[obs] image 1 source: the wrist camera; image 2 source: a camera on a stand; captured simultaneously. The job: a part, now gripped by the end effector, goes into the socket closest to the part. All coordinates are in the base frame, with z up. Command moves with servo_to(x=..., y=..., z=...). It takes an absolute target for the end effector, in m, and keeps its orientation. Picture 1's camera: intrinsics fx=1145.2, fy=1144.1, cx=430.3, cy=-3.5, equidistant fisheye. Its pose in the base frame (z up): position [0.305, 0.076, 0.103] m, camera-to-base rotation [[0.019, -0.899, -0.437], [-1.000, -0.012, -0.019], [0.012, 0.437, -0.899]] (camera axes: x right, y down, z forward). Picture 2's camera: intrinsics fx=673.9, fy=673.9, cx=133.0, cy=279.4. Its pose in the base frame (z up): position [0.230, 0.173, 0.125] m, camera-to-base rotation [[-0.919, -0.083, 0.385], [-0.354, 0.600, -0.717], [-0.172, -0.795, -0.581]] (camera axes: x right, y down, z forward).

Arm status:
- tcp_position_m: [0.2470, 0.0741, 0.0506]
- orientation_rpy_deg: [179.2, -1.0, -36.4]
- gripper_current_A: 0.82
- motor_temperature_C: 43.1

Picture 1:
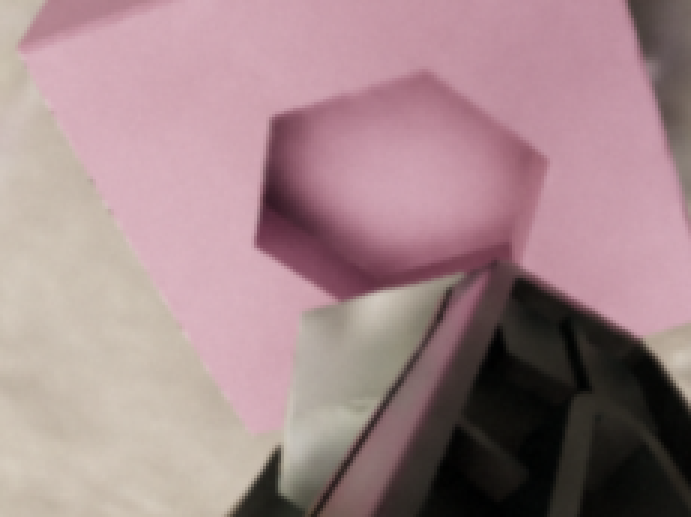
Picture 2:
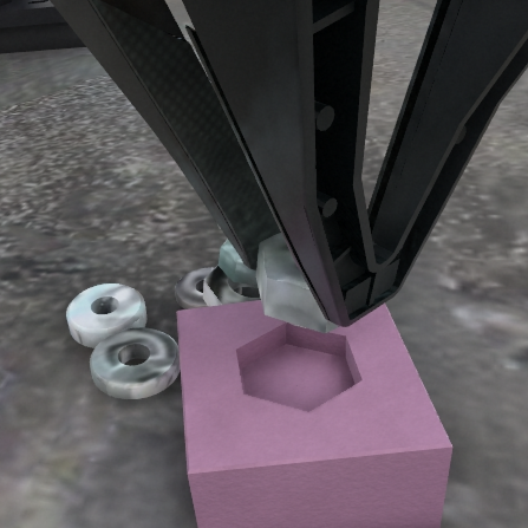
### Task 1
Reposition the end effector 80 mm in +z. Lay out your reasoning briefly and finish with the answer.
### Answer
Now at [0.2470, 0.0741, 0.0506]
Move by [0.0000, 0.0000, 0.0800]
x: 0.2470 + 0.0000 = 0.2470
y: 0.0741 + 0.0000 = 0.0741
z: 0.0506 + 0.0800 = 0.1306
So: servo_to(x=0.2470, y=0.0741, z=0.1306)
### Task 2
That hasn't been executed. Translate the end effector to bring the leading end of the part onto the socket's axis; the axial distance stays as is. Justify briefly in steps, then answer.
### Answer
Now at [0.2470, 0.0741, 0.0506]
Move by [0.0029, 0.0023, 0.0000]
x: 0.2470 + 0.0029 = 0.2499
y: 0.0741 + 0.0023 = 0.0764
z: 0.0506 + 0.0000 = 0.0506
So: servo_to(x=0.2499, y=0.0764, z=0.0506)
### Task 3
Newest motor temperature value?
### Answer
43.1 C
